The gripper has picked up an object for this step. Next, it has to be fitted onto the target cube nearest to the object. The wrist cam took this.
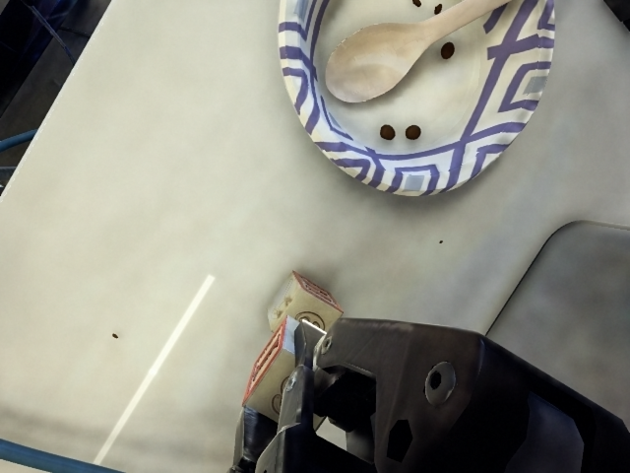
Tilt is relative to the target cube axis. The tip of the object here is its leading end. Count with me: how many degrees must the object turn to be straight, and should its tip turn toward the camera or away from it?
5 degrees, toward the camera.
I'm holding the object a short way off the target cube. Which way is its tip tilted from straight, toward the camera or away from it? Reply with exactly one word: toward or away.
away
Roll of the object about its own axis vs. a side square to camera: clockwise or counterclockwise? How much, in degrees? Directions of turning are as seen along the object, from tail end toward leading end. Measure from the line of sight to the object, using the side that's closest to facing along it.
clockwise, 31°
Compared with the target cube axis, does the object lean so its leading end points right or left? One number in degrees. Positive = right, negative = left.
10
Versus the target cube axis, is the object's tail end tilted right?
no
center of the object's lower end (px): [297, 356]
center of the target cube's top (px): [308, 321]
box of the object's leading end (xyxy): [252, 314, 343, 396]
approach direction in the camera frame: [-0.21, -0.21, 0.96]
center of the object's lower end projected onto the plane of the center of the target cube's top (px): [288, 324]
